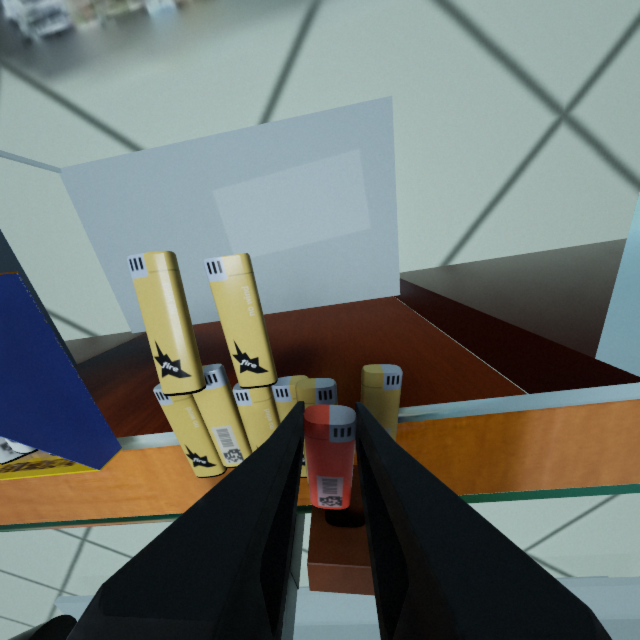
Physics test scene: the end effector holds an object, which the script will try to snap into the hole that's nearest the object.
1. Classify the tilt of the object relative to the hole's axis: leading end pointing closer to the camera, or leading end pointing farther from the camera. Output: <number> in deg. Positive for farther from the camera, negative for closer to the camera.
10
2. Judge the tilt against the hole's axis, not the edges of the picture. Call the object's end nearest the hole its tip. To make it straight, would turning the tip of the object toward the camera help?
Yes
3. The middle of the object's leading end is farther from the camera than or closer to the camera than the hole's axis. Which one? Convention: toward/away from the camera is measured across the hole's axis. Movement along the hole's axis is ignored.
farther
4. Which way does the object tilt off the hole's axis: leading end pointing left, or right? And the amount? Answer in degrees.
left, 1°
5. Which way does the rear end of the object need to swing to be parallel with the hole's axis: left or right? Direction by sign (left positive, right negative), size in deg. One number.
1
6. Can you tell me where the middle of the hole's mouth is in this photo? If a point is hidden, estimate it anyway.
(345, 515)
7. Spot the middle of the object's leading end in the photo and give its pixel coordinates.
(330, 499)
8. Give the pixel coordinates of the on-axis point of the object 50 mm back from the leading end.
(329, 453)
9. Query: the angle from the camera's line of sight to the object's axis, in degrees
22°
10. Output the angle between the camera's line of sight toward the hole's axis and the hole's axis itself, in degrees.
30°
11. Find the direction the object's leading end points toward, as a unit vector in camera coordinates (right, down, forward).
[0.03, 0.88, 0.48]
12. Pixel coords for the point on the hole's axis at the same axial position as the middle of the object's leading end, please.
(345, 504)
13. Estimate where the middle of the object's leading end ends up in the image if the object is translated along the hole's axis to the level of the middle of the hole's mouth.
(330, 510)
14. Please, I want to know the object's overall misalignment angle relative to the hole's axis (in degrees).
10°
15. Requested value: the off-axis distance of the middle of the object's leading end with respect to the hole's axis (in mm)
10 mm
